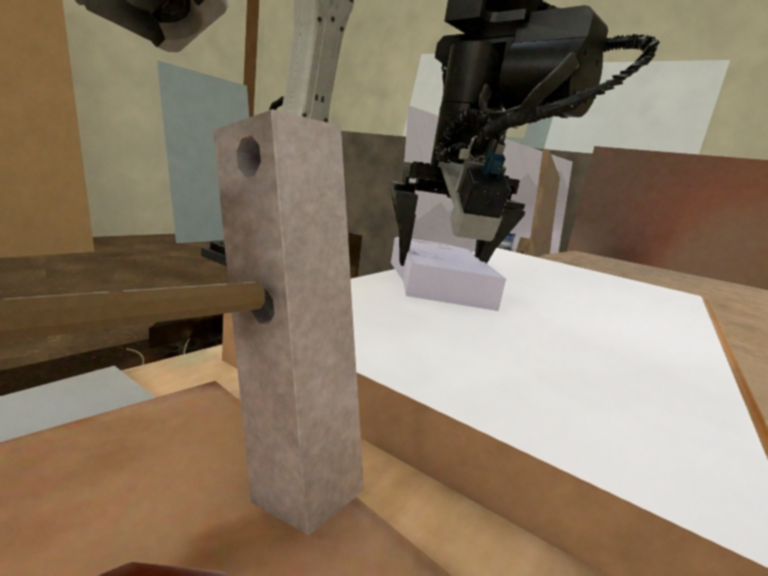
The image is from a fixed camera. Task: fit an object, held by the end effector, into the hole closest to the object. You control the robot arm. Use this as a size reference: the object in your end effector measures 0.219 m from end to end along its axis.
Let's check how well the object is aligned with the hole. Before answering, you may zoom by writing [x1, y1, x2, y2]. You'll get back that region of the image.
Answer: [180, 250, 300, 370]
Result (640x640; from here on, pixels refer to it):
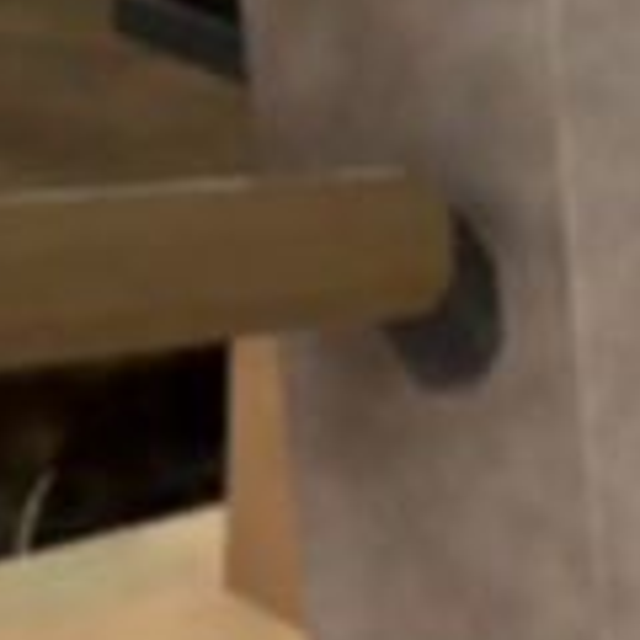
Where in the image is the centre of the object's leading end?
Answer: [408, 241]
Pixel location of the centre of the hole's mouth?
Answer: [437, 298]
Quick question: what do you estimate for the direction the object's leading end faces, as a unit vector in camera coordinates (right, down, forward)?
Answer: [0.62, -0.07, 0.78]
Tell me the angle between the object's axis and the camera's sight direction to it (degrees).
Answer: 55.4
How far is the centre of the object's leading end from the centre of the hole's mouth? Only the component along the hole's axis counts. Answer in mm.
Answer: 4 mm
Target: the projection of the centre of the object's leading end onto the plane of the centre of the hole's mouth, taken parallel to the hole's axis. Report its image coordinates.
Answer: [462, 232]
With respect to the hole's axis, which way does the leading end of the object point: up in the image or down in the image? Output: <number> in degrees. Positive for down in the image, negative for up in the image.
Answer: +3.9
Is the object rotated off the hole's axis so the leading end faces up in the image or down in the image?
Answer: down
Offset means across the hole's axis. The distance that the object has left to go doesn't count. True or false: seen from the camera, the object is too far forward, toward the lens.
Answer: True
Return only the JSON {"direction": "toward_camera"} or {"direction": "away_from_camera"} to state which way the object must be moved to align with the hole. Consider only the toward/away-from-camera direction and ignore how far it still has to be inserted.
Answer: {"direction": "away_from_camera"}
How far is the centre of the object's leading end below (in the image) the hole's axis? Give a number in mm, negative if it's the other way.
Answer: -4
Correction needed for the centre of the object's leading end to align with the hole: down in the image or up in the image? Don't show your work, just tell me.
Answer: down
